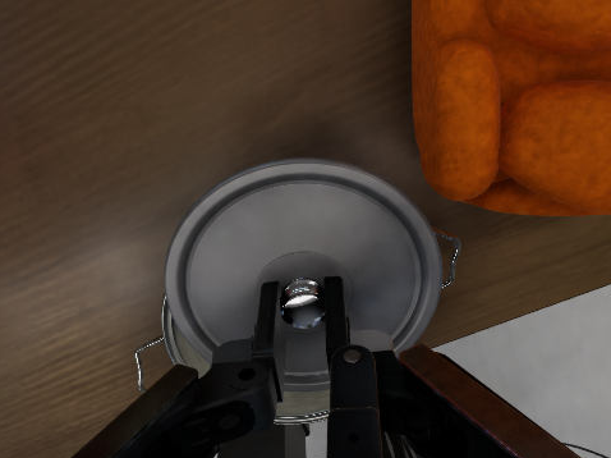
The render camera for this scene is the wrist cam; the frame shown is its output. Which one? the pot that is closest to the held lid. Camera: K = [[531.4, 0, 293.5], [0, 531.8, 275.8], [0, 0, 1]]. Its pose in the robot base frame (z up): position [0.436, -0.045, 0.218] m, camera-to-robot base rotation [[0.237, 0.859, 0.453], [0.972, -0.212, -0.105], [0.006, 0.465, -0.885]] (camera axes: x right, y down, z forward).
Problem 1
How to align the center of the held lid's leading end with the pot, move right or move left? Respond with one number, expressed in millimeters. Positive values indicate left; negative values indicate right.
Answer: +6.2
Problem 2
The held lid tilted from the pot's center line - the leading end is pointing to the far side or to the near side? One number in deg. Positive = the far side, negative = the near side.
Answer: -5.0
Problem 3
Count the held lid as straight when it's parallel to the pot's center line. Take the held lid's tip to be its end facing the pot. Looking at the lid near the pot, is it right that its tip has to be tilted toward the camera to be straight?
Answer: No
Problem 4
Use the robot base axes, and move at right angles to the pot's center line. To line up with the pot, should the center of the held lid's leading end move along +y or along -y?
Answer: -y
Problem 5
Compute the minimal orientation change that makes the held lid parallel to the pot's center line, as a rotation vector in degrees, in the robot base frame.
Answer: [-1, -5, 0]
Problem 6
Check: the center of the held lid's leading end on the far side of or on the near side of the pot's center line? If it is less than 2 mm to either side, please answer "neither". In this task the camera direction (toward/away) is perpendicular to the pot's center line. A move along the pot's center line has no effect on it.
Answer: near side
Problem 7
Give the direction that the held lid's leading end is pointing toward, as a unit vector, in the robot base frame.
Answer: [-0.09, 0.01, -1.00]
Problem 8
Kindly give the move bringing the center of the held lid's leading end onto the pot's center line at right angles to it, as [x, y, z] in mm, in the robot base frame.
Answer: [23.6, -11.7, 0.0]
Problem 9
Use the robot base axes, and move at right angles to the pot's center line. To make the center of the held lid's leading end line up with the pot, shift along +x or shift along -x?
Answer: +x
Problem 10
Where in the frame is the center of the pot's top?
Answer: (288, 330)
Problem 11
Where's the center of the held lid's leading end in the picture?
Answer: (303, 281)
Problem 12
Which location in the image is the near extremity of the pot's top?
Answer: (285, 210)
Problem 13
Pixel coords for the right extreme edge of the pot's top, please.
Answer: (415, 328)
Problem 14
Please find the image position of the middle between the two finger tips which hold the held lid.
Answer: (305, 303)
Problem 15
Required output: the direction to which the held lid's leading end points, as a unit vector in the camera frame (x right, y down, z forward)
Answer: [-0.01, -0.54, 0.84]
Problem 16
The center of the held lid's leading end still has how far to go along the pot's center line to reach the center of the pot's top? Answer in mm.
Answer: 7.3 mm
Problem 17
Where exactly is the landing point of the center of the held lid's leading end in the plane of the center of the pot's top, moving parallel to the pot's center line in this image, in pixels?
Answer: (303, 272)
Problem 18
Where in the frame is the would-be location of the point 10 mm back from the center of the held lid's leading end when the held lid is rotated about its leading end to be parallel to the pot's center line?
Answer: (304, 295)
